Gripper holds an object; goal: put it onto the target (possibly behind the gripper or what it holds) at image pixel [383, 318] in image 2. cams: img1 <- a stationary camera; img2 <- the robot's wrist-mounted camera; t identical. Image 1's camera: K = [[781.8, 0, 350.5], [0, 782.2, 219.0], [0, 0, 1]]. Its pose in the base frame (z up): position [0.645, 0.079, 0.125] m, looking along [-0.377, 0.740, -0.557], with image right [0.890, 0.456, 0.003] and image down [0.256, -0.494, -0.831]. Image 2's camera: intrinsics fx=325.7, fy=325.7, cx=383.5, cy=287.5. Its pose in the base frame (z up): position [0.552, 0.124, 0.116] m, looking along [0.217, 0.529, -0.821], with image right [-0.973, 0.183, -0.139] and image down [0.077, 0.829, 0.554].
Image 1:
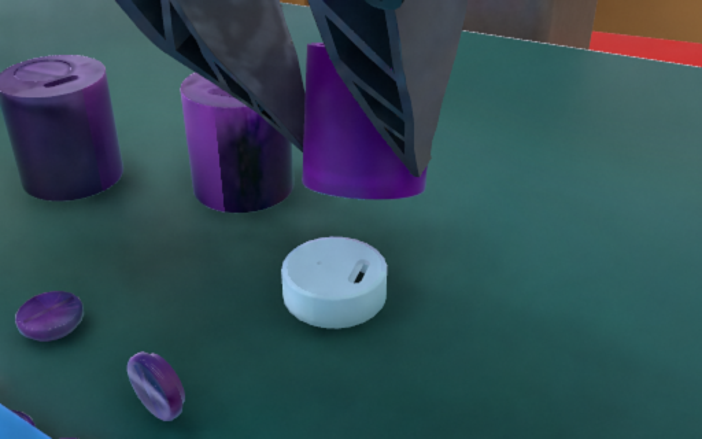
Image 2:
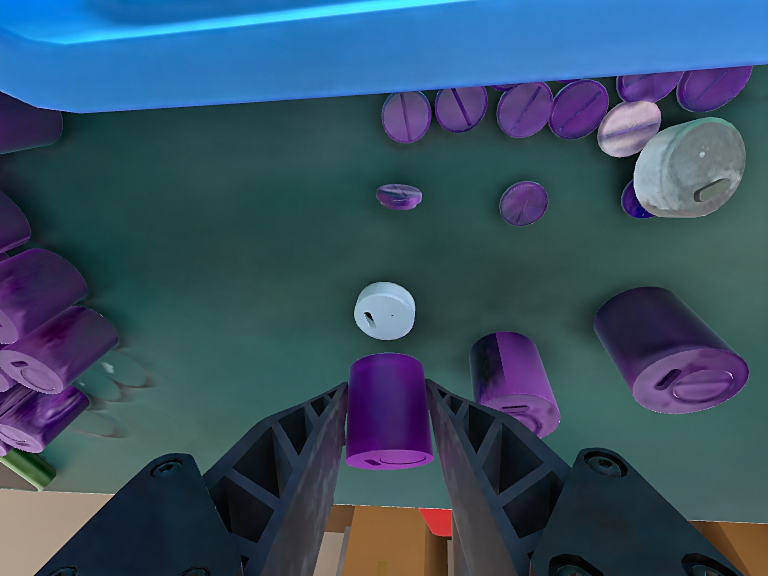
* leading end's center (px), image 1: [363, 185]
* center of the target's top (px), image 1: [334, 265]
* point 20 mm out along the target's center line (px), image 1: [333, 187]
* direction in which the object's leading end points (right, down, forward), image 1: [-0.05, 0.96, 0.26]
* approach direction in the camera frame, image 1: [0.00, 0.83, 0.56]
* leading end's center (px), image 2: [386, 370]
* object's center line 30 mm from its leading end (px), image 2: [389, 460]
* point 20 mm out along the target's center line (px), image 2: [375, 356]
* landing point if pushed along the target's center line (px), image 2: [390, 346]
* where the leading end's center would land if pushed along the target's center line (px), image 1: [363, 232]
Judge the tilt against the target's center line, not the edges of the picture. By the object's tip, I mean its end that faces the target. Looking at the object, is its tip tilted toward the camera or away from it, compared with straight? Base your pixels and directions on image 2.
toward
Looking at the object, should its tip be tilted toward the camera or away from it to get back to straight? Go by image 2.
away
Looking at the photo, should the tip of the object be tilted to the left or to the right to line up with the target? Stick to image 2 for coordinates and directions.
To the right.
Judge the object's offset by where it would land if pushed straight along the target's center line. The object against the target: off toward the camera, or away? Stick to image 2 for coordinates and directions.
away
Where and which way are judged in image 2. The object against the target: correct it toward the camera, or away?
toward the camera
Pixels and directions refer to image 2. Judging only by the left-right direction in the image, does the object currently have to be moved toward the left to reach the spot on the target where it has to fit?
Yes
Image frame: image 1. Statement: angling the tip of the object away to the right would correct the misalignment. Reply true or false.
true
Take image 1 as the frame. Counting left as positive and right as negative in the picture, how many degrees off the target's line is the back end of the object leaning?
-2.7°
